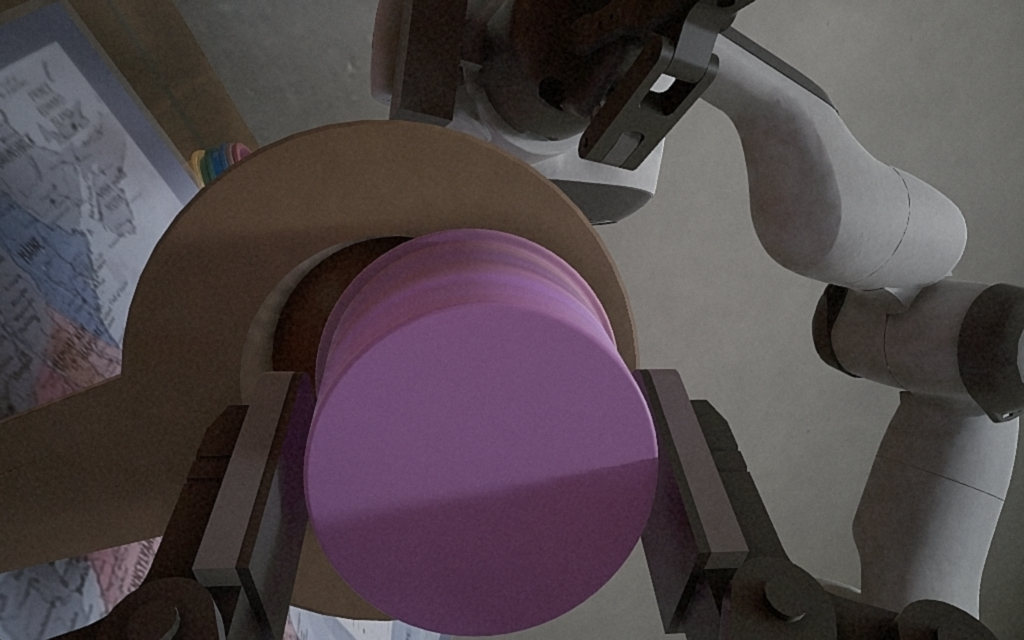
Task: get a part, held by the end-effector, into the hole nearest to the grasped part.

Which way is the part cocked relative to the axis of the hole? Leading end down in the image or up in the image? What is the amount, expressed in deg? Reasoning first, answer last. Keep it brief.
Leading end at (470, 379)
50 mm back along its center line: (484, 467)
If it were straight, that would be at (487, 449)
The difference has a component of 17.7 px down in the image
At about 6.43 px/mm, that's 17.7 / 6.43 = 2.8 mm
Its tail end leans asin(2.8 / 50) = 3° that way, so its leading end points up in the image
So: 3° up
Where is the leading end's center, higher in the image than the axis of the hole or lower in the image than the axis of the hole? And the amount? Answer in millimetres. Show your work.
Leading end at (470, 379), hole at (392, 382)
Gap along the axis ≈ 6.7 mm
Pushed straight in, it lands at (469, 373)
Its miss has a component of 8.0 px up in the image
Scale that way ≈ 4.15 px/mm
Offset = 8.0 / 4.15 = 1.9 mm
So: 1.9 mm higher
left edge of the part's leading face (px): (317, 382)
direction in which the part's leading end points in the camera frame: [-0.11, -0.18, 0.98]
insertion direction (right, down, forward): [-0.11, -0.12, 0.99]
